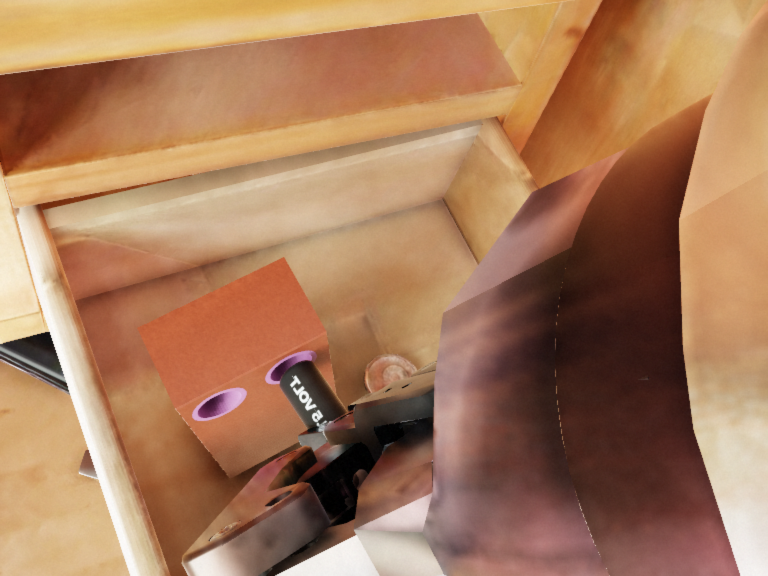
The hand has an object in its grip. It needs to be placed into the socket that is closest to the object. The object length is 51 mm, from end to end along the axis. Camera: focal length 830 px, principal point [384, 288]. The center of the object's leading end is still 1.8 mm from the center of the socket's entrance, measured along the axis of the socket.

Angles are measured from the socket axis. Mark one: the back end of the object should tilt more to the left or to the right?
left

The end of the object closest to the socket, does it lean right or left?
It leans left.
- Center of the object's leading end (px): [295, 372]
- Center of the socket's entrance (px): [291, 367]
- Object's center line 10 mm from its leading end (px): [313, 398]
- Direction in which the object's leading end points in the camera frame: [-0.58, -0.72, 0.37]
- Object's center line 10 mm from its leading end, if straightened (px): [310, 400]
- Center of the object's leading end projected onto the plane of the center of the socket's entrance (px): [292, 367]
